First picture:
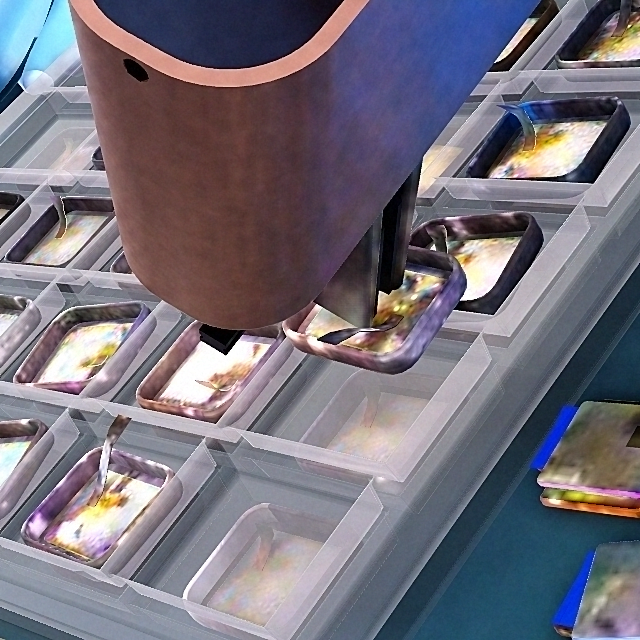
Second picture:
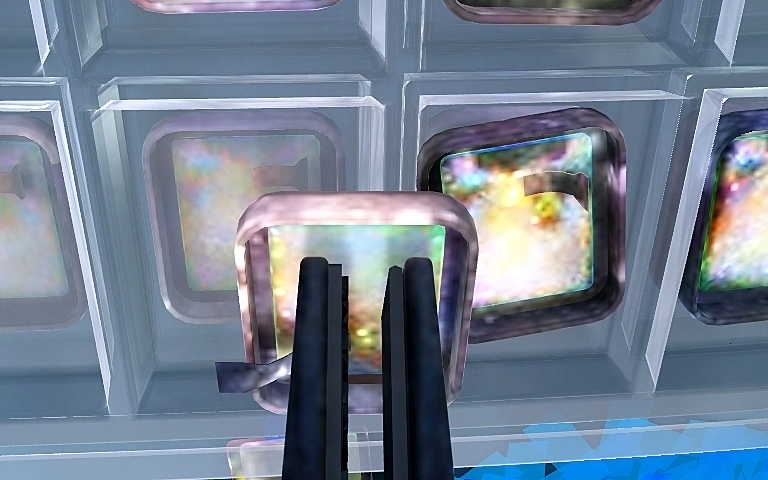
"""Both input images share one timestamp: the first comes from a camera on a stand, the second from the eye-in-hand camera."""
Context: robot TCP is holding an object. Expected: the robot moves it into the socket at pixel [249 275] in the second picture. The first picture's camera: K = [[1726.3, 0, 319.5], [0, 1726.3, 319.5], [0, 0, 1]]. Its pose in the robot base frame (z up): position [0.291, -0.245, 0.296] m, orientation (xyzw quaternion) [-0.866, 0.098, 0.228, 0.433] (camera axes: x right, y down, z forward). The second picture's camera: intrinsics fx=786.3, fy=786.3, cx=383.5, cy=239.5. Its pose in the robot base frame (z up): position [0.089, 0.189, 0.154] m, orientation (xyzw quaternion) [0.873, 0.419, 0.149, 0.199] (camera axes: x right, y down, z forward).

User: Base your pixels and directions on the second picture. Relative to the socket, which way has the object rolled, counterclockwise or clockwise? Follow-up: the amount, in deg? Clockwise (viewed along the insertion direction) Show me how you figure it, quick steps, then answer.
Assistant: Across its leading end, its midline runs from (248,293) to (463,292)
Matched to the socket, that would run from (248,292) to (463,292)
So it's rolled about 0°
Answer: 0°

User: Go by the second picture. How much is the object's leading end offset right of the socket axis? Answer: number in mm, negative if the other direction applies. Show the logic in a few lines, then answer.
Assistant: Leading end at (356,292), socket at (249,275)
Gap along the axis ≈ 6.4 mm
Pushed straight in, it lands at (354,274)
Its miss has a component of 104.6 px right
Scale that way ≈ 5.37 px/mm
Offset = 104.6 / 5.37 = 19.5 mm
Answer: 19.5

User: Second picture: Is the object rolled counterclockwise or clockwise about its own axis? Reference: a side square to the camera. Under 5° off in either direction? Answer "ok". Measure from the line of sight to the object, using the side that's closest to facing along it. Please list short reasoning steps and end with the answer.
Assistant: Across its leading end, its midline runs from (248,293) to (463,292)
Square to the camera, that would run from (248,294) to (463,290)
So it's rolled about 1° clockwise
Answer: ok

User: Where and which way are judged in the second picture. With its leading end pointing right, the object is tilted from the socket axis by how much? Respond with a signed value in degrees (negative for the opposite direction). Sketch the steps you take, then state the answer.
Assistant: Leading end at (356,292)
10 mm back along its center line: (357,330)
If it were straight, that would be at (360,323)
The difference has a component of 2.8 px left
At about 5.85 px/mm, that's 2.8 / 5.85 = 0.5 mm
Its rear end leans asin(0.5 / 10) = 3° that way, so its leading end points right
Answer: 3

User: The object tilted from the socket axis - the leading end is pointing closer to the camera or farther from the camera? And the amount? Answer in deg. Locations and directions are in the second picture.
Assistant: closer, 8°

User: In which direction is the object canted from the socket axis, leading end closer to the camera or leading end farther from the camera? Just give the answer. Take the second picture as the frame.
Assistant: closer
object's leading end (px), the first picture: (380,314)
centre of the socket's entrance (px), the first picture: (352,378)
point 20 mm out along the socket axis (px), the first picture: (318,329)
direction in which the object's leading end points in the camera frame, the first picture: [0.41, 0.65, 0.64]
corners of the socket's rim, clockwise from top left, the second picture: (83,108), (387,106), (379,407), (134,417)
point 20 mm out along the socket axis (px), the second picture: (242,338)
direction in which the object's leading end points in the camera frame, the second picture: [-0.04, -0.60, 0.80]
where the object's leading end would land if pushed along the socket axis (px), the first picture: (391,330)

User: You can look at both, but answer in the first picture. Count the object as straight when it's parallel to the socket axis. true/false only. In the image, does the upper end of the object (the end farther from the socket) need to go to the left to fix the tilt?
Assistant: true

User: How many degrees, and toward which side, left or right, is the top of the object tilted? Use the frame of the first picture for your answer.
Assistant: 2 degrees, right

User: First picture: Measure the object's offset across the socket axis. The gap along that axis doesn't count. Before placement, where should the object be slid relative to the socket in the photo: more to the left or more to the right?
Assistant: It should be slid more to the left.

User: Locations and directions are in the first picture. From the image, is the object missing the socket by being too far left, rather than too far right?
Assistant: No

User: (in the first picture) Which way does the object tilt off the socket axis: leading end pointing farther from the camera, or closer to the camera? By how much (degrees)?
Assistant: farther, 9°

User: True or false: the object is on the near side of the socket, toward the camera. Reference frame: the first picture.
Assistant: False

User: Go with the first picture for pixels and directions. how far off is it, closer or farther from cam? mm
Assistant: farther, 9.7 mm
